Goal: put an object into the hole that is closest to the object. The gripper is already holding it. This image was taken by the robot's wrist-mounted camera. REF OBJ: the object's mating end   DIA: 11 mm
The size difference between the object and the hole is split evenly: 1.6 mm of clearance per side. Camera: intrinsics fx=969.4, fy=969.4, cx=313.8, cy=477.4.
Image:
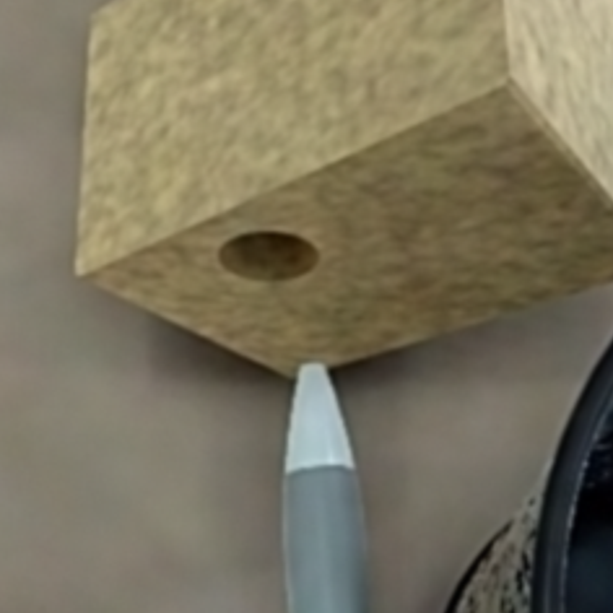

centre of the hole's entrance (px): [268, 257]
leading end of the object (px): [312, 366]
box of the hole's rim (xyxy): [217, 231, 319, 281]
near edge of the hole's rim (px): [267, 230]
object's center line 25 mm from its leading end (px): [324, 542]
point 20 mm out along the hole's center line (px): [268, 391]
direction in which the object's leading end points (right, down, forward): [-0.06, -0.97, 0.22]
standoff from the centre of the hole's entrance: 14.3 mm
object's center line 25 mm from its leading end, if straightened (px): [314, 540]
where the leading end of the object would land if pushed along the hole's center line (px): [311, 274]
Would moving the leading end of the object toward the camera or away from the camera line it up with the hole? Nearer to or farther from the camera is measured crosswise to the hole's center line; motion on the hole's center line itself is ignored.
toward
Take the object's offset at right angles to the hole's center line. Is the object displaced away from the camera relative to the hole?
Yes
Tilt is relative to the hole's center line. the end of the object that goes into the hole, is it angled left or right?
left
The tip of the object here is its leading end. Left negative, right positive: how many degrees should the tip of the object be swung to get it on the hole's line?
3°
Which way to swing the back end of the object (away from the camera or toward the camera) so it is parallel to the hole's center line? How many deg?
toward, 4 deg
